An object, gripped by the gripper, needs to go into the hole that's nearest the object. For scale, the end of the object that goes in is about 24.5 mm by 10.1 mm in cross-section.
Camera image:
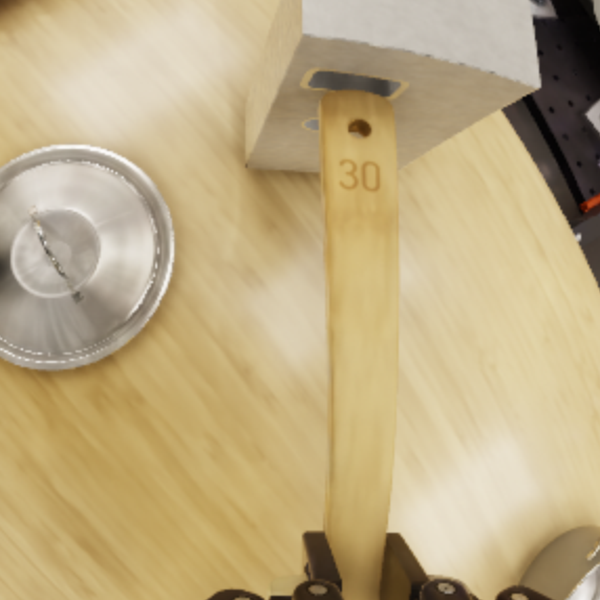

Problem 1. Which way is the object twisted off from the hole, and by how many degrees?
Counterclockwise, 7°
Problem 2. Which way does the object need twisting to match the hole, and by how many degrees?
Clockwise, 7°
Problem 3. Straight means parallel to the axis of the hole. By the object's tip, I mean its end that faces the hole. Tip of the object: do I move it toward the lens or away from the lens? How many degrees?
Toward the lens, 8°
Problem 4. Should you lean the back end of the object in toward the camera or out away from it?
away
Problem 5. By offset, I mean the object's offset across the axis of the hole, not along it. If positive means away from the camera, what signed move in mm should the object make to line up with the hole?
-3.8 mm
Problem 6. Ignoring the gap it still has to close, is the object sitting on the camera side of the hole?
No
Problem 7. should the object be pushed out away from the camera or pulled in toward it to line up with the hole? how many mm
pulled in toward the camera, 3.8 mm
